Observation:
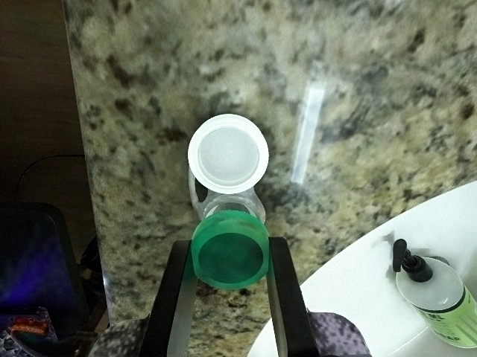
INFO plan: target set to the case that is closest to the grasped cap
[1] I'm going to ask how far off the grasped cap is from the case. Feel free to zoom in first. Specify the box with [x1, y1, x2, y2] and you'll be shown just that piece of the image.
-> [160, 180, 290, 310]
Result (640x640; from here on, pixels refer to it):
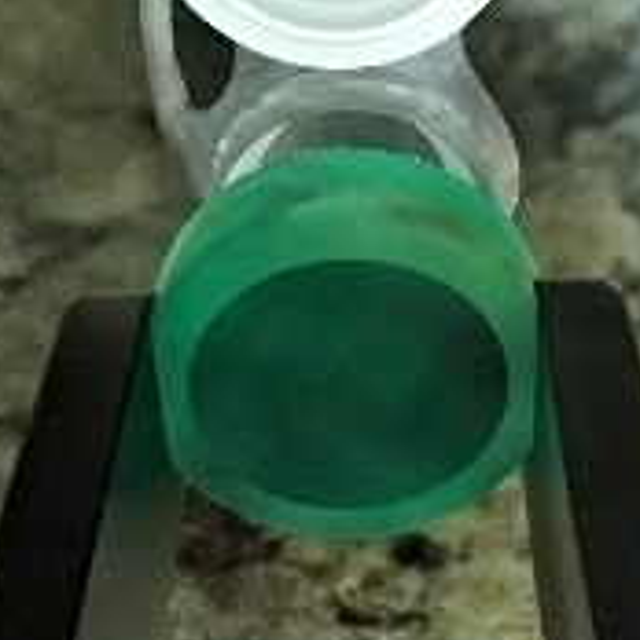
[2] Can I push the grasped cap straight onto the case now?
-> Yes. It's lined up and straight, so slide it straight on.
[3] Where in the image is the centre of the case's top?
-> (350, 229)
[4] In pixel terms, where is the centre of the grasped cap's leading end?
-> (349, 311)
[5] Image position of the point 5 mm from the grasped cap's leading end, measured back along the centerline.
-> (349, 353)
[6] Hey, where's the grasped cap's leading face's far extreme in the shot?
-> (345, 455)
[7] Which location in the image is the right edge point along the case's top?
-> (498, 232)
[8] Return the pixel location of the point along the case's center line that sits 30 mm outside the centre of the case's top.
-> (343, 497)
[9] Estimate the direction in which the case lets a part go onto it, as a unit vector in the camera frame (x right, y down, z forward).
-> [-0.01, -0.38, 0.92]
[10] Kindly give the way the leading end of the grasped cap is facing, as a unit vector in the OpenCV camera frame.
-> [-0.03, -0.38, 0.92]
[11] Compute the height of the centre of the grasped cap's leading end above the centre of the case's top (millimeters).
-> 11.5 mm
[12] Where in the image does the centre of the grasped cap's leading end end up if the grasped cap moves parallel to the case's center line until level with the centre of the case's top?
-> (351, 228)
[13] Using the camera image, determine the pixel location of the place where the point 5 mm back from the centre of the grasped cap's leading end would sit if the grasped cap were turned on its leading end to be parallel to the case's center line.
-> (348, 353)
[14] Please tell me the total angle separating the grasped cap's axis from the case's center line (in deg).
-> 1 degree
